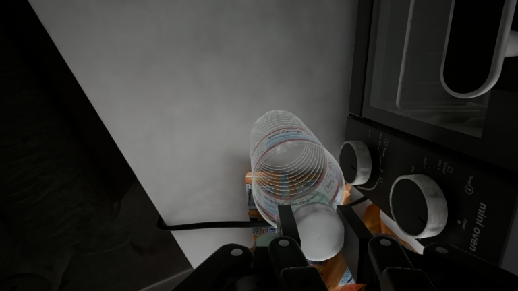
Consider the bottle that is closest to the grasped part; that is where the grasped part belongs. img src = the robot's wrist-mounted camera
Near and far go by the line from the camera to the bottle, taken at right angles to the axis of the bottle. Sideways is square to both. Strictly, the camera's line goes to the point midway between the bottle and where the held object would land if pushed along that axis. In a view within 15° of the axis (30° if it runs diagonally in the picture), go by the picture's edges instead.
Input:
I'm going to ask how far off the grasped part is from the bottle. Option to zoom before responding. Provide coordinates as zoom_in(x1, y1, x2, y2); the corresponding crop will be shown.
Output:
zoom_in(260, 150, 380, 270)
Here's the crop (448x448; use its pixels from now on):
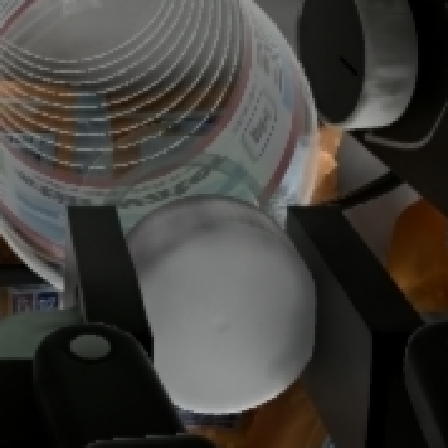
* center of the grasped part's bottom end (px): (204, 286)
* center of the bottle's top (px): (186, 239)
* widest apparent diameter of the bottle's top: 186 px
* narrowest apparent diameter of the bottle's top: 160 px
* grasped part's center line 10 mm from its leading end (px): (219, 320)
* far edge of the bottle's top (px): (216, 314)
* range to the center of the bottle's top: 17.8 cm
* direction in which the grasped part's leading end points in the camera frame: [-0.02, -0.18, 0.98]
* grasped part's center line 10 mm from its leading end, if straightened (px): (221, 327)
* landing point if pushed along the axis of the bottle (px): (185, 239)
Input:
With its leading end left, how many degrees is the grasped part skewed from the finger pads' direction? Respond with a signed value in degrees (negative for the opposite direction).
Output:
0
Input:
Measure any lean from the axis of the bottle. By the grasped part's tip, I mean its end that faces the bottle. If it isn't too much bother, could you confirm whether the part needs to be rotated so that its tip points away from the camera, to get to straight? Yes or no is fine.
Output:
No
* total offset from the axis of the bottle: 0 mm
